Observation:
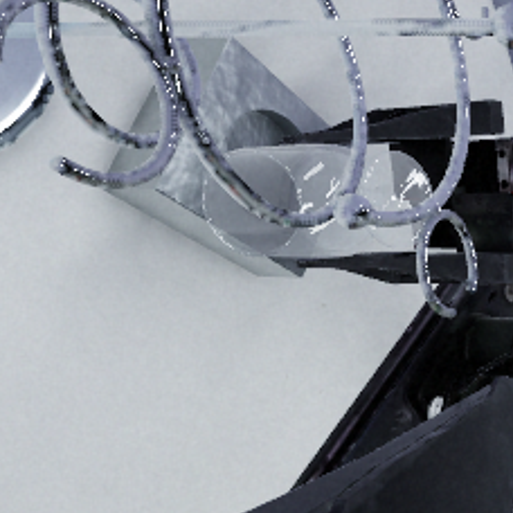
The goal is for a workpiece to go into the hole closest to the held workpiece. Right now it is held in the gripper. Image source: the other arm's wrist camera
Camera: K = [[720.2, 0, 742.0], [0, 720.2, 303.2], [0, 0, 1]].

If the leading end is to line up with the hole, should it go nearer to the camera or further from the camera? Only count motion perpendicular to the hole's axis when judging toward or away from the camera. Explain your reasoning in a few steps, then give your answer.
Leading end at (255,203), hole at (270,166)
Gap along the axis ≈ 5.0 mm
Pushed straight in, it lands at (249,202)
Its miss has a component of 24.2 px nearer to the camera
Scale that way ≈ 1.3 px/mm
Offset = 24.2 / 1.3 = 18.6 mm
So: Further
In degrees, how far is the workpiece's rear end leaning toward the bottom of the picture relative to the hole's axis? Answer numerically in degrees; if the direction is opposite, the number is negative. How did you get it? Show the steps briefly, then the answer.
Leading end at (255,203)
50 mm back along its center line: (316,201)
If it were straight, that would be at (325,205)
The difference has a component of 3.8 px toward the top of the picture
At about 1.64 px/mm, that's 3.8 / 1.64 = 2.3 mm
Its rear end leans asin(2.3 / 50) = 3° that way, so its leading end points toward the bottom of the picture
So: -3
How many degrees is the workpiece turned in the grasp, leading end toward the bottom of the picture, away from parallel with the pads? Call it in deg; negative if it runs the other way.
0
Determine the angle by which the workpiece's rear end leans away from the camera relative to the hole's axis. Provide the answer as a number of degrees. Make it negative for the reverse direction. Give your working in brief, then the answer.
If it were straight, the workpiece would be seen about 45° from end-on
It's seen about 38° from end-on
Its rear end leans 45 - 38 = 7° nearer to the camera, so its leading end points further from the camera
So: -7
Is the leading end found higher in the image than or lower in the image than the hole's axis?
Lower
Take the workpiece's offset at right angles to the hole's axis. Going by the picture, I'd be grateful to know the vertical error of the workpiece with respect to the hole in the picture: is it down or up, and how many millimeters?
Down, 23.6 mm
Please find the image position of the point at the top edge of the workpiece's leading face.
(250,148)
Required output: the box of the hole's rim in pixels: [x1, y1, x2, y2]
[221, 109, 313, 222]
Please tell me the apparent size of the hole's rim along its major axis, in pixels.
115 px
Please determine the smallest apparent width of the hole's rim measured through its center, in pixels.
90 px
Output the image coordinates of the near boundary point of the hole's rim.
(221,163)
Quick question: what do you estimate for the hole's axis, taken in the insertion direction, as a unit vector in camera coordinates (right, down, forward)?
[-0.98, -0.05, 0.18]
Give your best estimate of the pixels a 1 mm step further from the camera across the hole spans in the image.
1.3
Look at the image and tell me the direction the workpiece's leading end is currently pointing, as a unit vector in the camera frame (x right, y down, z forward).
[-0.95, -0.02, 0.30]
